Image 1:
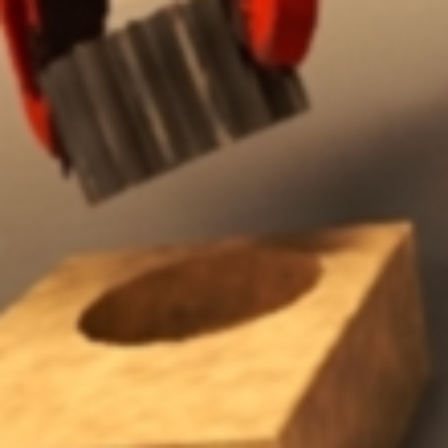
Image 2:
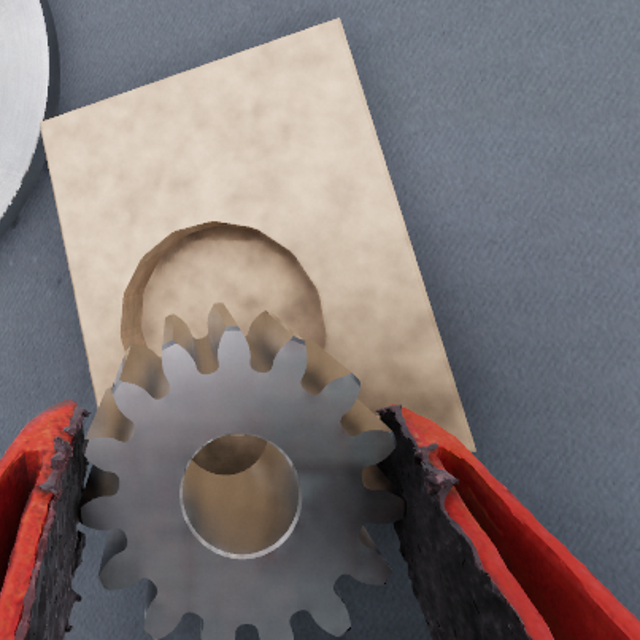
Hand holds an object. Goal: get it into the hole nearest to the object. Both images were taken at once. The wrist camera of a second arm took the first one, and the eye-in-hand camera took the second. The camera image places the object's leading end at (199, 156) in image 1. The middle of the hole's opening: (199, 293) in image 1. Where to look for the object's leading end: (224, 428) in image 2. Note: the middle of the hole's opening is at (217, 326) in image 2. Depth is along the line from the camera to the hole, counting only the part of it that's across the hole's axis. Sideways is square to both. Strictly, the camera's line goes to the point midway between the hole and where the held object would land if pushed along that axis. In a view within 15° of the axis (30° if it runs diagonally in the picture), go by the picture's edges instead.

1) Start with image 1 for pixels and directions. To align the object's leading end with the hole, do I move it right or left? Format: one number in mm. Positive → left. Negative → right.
4.3
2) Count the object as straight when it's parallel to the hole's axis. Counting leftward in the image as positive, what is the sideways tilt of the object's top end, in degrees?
11.9°
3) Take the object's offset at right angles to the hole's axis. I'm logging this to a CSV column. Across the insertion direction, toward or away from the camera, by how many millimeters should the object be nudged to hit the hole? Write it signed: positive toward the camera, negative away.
14.9
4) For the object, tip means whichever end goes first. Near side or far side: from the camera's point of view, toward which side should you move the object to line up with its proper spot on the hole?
Near side
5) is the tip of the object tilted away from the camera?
no
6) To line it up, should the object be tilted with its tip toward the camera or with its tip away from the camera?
Tilt it 11.9° with its tip away from the camera.
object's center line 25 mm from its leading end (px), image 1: (150, 27)
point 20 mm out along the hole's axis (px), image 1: (178, 181)
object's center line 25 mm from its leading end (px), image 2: (240, 494)
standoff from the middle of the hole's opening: 20.2 mm
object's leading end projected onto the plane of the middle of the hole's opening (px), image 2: (244, 400)
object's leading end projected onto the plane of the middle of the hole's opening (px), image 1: (218, 263)
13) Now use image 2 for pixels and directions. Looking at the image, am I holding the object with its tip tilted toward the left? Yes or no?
Yes
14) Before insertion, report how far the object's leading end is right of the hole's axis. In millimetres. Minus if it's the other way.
5.5
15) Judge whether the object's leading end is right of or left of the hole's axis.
right
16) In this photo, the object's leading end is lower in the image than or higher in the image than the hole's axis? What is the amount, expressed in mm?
lower, 14.5 mm
